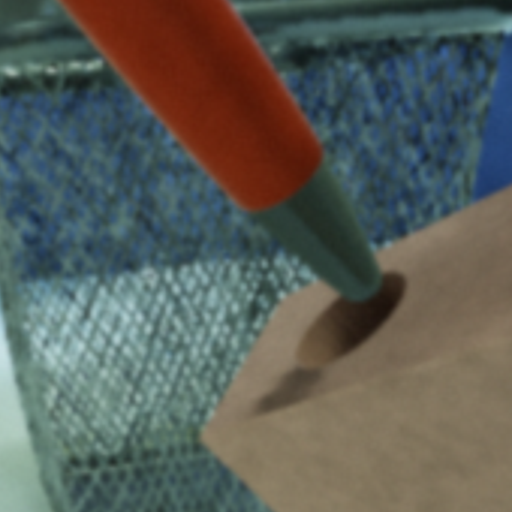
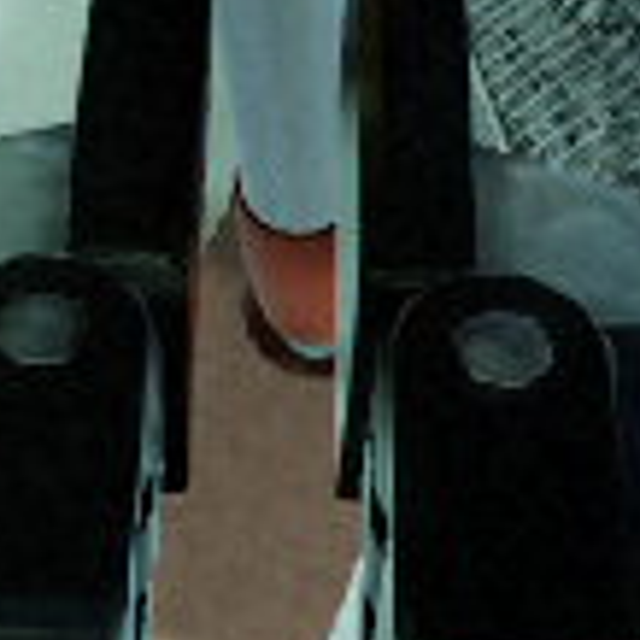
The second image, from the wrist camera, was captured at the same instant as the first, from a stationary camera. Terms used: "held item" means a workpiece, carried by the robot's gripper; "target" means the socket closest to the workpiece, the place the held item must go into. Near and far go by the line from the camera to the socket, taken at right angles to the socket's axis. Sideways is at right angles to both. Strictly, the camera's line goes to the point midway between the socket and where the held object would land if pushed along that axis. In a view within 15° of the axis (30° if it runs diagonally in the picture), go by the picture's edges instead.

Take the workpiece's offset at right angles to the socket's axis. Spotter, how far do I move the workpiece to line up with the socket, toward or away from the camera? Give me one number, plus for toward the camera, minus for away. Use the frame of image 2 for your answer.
-3.6 mm
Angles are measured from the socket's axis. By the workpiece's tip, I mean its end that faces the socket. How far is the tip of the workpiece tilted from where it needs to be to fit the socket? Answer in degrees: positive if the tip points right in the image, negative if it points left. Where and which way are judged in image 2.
+7.4°
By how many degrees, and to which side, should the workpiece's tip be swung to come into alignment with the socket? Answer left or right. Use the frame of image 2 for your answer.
7.4 degrees, left
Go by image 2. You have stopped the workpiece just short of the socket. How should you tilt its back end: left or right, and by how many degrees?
Right, 7.4°
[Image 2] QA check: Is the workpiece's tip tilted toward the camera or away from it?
The tip is tilted 14.1° away from the camera.
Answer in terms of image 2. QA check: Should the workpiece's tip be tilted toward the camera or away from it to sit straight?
The tip should be tilted 14.1° toward the camera.
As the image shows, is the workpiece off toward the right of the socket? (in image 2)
Yes
